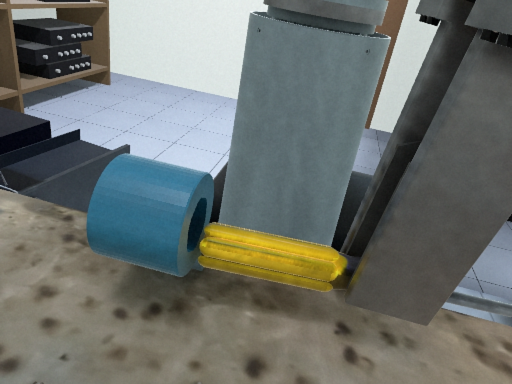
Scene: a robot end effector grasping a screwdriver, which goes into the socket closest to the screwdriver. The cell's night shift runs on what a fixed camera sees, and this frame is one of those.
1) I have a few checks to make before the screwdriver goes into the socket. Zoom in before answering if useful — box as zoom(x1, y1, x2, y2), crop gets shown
zoom(170, 110, 390, 330)
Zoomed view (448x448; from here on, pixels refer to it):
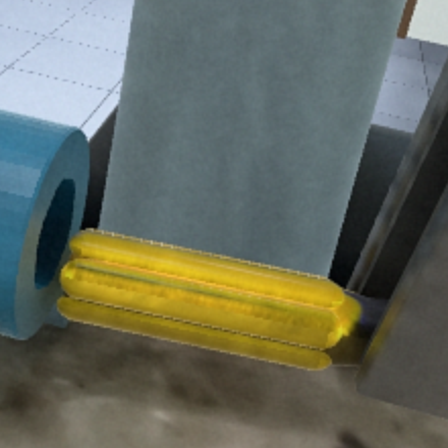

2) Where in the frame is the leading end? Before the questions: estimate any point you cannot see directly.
x=66, y=270

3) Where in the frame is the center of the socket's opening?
x=55, y=233

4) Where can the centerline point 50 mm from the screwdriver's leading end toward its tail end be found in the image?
x=336, y=327

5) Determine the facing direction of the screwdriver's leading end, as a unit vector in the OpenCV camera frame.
[-0.98, -0.21, 0.00]

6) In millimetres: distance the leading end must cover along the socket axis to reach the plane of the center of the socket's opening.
1.5 mm

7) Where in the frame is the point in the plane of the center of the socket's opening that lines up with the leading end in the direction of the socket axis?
x=58, y=268

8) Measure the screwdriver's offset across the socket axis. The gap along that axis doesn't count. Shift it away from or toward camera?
Toward

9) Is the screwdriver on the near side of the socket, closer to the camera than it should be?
No

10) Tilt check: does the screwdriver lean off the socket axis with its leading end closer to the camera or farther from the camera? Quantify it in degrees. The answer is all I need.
closer, 6.2 degrees

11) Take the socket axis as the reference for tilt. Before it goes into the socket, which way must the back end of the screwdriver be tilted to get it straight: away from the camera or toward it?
The back end must be tilted 6.2° toward the camera.

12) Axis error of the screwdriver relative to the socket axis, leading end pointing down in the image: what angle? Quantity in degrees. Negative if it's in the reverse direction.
2.4

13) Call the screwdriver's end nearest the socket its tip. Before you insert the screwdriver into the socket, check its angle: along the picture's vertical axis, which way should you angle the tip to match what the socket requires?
Up
